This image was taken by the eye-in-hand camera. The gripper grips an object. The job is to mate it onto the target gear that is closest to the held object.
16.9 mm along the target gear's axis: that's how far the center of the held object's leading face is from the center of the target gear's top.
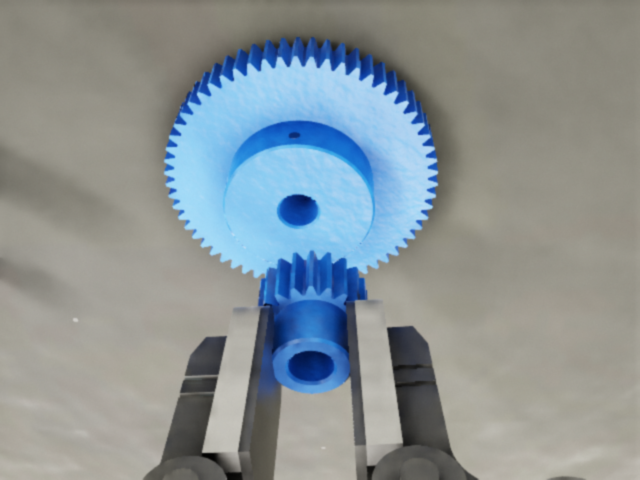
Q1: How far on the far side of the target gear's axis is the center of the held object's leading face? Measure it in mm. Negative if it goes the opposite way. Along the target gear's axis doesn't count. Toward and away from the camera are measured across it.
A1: +7.4
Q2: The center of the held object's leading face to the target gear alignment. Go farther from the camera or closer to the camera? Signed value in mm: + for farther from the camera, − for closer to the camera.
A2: -7.4
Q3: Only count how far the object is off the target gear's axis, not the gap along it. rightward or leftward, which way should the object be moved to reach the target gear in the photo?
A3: leftward
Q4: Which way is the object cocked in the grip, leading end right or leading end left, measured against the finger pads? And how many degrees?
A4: 0.8° right
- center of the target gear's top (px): (298, 211)
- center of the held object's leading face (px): (313, 291)
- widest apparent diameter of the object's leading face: 108 px
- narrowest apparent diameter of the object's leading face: 79 px
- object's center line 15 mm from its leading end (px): (311, 346)
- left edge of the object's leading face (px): (259, 288)
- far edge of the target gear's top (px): (295, 269)
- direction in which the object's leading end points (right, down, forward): [0.01, -0.63, 0.78]
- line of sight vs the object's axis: 43.1°
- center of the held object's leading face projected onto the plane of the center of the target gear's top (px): (315, 239)
